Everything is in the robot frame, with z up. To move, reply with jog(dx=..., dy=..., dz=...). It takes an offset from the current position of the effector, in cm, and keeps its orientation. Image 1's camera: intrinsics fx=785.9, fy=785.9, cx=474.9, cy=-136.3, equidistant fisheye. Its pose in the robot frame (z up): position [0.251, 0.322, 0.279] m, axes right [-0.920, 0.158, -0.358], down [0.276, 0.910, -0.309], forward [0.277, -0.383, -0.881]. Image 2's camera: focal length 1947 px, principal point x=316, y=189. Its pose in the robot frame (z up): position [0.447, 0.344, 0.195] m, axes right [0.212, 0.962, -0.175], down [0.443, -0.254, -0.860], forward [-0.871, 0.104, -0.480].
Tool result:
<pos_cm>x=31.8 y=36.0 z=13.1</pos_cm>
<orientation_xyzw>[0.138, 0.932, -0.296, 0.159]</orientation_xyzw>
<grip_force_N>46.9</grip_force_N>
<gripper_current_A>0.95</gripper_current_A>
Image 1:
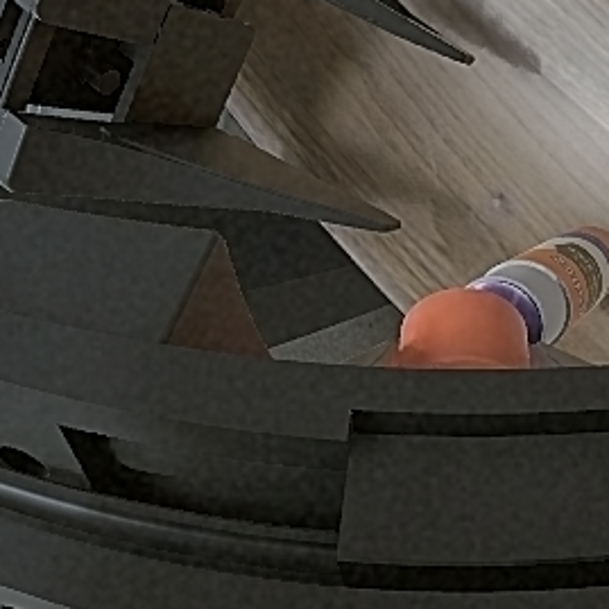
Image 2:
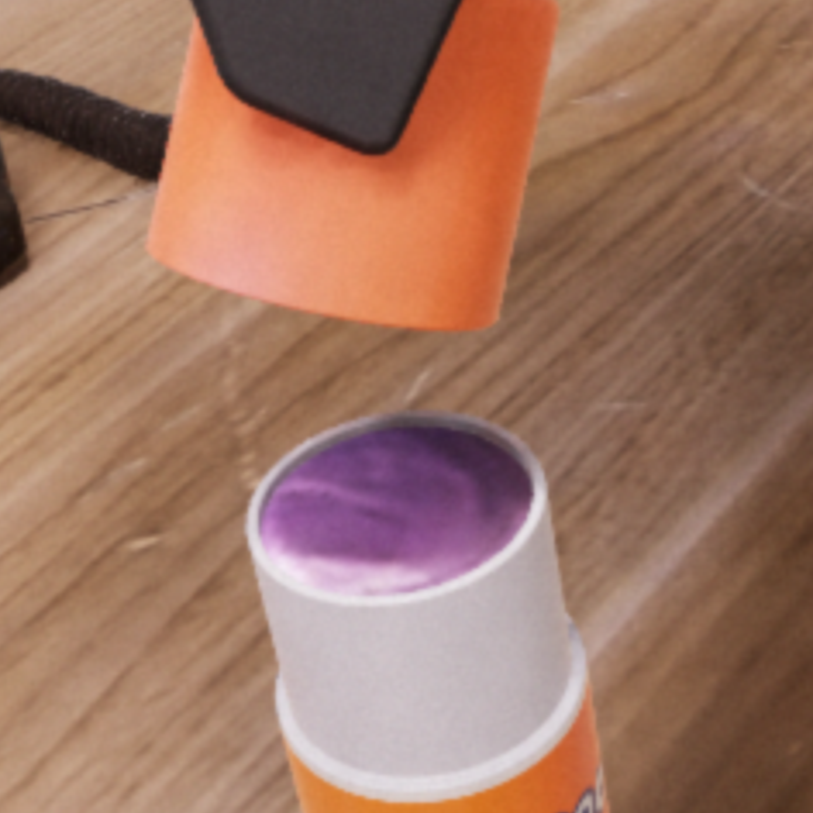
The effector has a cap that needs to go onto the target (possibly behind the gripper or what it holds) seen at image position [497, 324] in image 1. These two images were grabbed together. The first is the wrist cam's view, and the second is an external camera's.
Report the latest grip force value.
46.9 N

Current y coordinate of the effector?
36.0 cm

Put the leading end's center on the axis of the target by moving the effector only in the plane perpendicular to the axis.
jog(dx=0.0, dy=0.2, dz=0.0)
